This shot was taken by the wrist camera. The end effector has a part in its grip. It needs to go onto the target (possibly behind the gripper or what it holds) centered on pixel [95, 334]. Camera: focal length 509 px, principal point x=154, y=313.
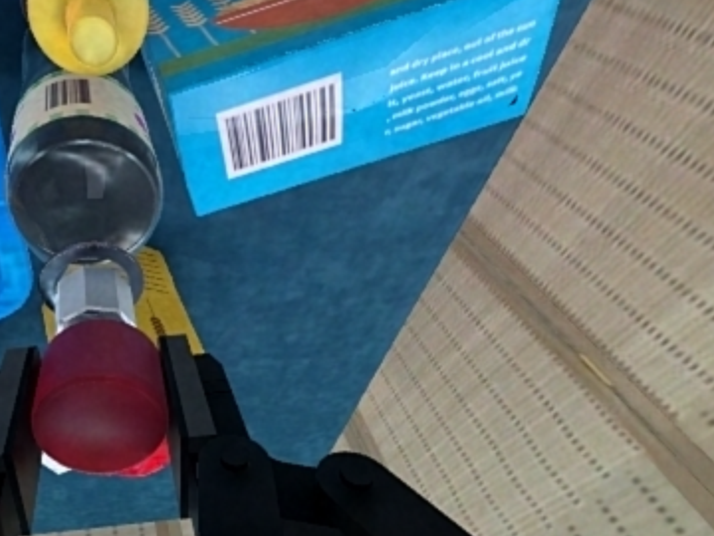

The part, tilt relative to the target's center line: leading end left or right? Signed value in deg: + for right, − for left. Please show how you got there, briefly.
Leading end at x=102, y=369
20 mm back along its center line: x=100, y=426
If it were straight, that would be at x=107, y=440
The difference has a component of 6.0 px left
At about 4.64 px/mm, that's 6.0 / 4.64 = 1.3 mm
Its tail end leans asin(1.3 / 20) = 4° that way, so its leading end points right
=> 4
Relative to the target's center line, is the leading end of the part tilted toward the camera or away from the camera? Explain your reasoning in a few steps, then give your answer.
If it were straight, the part would be seen about 51° from end-on
It's seen about 37° from end-on
Its tail end leans 51 - 37 = 14° toward the camera, so its leading end points away from the camera
=> Away
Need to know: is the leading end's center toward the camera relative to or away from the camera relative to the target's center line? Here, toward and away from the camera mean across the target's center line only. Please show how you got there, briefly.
Leading end at x=102, y=369, target at x=95, y=334
Gap along the axis ≈ 22.7 mm
Pushed straight on, it lands at x=96, y=306
Its miss has a component of 28.6 px toward the camera
Scale that way ≈ 2.43 px/mm
Offset = 28.6 / 2.43 = 11.8 mm
=> Toward
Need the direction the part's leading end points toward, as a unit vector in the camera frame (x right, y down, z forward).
[-0.07, -0.51, 0.86]
